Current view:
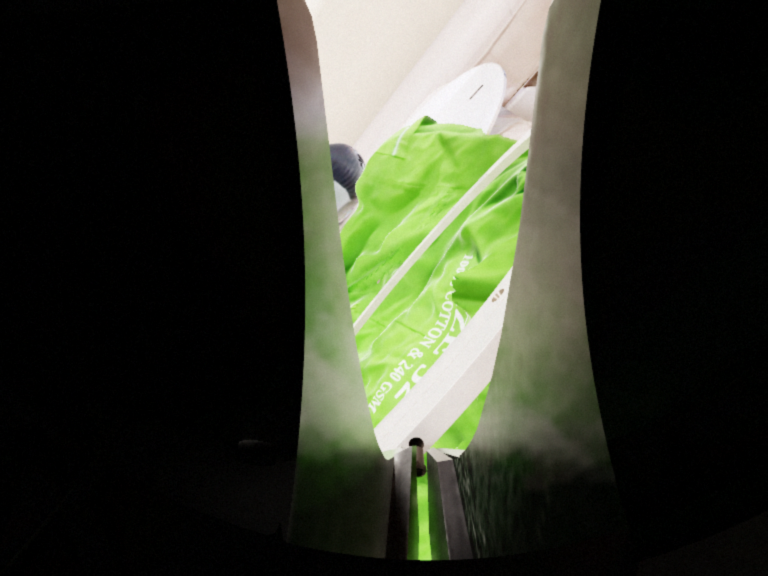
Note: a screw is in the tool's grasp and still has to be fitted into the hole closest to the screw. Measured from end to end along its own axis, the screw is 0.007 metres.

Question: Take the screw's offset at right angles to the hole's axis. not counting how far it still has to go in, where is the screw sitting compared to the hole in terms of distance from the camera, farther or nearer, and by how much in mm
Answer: farther, 1 mm
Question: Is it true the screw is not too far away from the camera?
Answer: No
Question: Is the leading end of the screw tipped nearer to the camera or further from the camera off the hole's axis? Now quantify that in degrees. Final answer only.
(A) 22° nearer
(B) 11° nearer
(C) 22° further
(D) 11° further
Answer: A
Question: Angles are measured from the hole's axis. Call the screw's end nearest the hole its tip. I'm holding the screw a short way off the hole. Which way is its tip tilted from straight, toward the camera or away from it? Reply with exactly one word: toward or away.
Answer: toward
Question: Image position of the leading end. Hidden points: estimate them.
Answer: (416, 450)
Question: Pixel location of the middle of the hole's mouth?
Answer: (416, 444)
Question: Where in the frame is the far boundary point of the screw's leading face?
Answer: (416, 455)
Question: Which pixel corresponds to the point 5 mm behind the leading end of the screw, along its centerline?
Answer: (417, 466)
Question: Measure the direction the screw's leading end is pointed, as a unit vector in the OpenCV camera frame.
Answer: [-0.01, -0.54, 0.84]
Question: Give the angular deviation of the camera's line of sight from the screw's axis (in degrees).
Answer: 54°
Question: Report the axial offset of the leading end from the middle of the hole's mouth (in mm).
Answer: 2 mm
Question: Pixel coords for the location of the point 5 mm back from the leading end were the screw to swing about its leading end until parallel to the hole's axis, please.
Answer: (416, 461)
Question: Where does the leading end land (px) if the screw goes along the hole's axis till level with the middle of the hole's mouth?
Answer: (415, 446)
